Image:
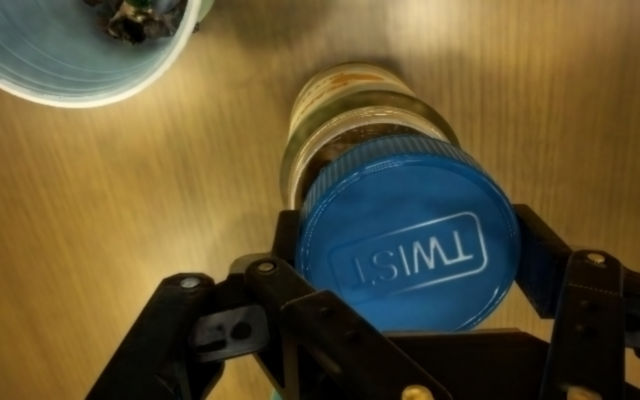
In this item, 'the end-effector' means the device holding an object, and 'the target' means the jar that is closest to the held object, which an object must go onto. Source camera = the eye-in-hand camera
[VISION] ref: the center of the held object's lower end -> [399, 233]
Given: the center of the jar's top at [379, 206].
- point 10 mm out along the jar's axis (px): [382, 218]
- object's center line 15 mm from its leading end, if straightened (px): [407, 254]
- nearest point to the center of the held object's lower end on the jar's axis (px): [381, 213]
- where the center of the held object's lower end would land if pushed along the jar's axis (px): [397, 226]
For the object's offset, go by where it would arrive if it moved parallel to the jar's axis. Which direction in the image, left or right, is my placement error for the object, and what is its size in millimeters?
Right, 3.8 mm
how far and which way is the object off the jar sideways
3.8 mm right
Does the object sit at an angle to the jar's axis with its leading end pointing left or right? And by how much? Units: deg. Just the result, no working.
right, 1°
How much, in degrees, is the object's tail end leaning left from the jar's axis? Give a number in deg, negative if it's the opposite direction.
+1
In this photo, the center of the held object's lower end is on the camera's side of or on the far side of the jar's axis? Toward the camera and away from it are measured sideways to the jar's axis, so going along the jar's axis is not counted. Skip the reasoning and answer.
far side
